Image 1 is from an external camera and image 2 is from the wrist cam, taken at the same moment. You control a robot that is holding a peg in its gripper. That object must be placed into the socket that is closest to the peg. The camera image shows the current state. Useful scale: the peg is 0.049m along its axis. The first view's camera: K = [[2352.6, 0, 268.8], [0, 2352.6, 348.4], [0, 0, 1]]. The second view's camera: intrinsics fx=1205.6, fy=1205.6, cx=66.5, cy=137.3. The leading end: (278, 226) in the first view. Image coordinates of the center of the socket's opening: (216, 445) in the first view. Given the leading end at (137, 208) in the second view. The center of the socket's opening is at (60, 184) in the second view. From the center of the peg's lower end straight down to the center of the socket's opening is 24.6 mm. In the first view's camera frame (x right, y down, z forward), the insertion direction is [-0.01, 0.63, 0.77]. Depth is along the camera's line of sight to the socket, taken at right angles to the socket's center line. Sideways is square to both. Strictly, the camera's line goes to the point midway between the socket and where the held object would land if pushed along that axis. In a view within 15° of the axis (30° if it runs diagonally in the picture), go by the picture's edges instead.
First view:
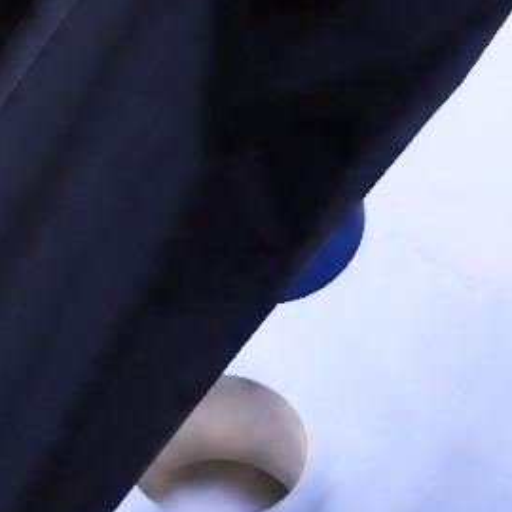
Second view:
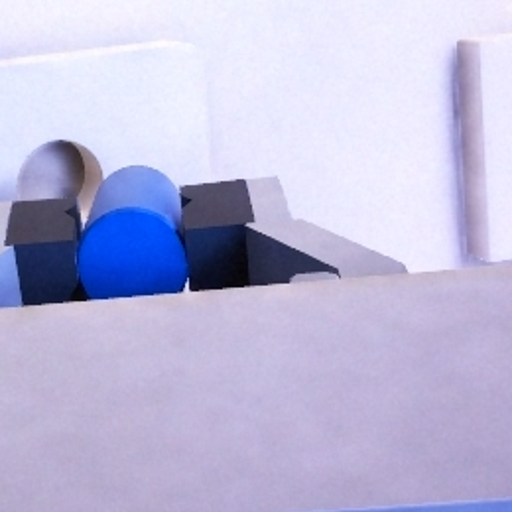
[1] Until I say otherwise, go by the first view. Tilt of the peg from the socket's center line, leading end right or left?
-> Right
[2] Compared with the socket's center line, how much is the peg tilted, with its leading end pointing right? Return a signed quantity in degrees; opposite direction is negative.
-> 13
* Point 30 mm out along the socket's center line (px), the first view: (215, 232)
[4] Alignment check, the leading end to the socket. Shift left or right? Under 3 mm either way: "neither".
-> Left
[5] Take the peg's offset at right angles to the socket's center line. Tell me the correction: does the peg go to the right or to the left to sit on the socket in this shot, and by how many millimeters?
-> To the left, 5.5 millimeters
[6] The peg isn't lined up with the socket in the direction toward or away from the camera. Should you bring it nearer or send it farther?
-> Nearer
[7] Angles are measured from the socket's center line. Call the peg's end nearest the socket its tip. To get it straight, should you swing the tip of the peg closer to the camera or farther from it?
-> closer
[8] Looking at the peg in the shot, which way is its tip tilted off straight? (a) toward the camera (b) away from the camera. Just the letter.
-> b
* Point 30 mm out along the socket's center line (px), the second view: (103, 212)
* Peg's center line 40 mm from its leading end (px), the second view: (133, 251)
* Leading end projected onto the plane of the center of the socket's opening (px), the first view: (274, 399)
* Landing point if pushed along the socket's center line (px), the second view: (99, 186)
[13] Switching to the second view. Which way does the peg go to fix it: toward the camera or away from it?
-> Toward the camera, 7.0 mm.
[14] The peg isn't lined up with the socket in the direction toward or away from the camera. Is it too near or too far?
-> Too far
